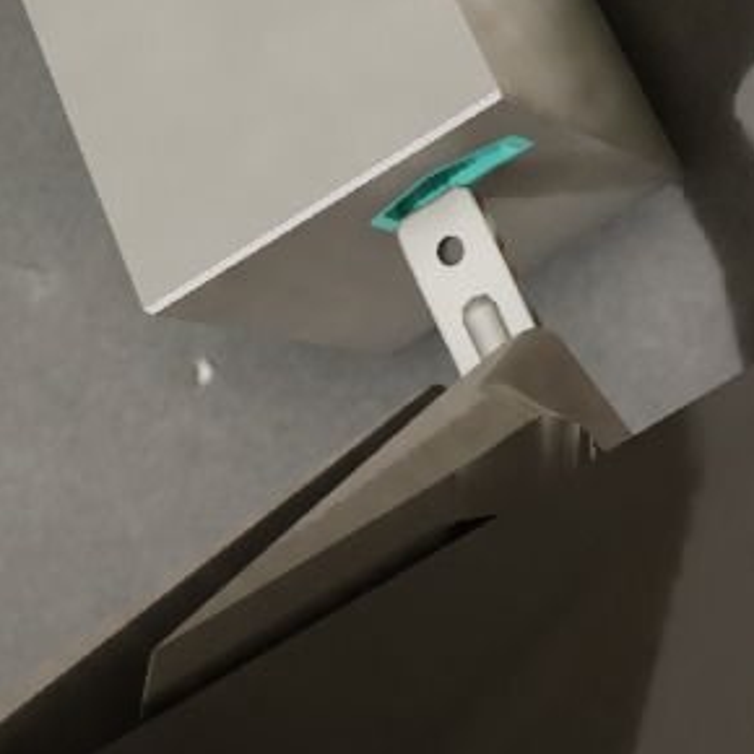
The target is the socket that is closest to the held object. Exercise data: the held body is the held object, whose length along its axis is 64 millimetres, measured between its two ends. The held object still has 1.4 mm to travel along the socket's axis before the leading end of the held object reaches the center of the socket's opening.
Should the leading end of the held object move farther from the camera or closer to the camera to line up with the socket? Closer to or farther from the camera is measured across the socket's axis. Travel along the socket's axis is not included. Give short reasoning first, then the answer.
Leading end at (430, 201), socket at (445, 181)
Gap along the axis ≈ 1.4 mm
Pushed straight in, it lands at (422, 184)
Its miss has a component of 7.1 px closer to the camera
Scale that way ≈ 4.22 px/mm
Offset = 7.1 / 4.22 = 1.7 mm
So: farther
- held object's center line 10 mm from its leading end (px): (487, 322)
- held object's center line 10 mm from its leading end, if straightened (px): (486, 323)
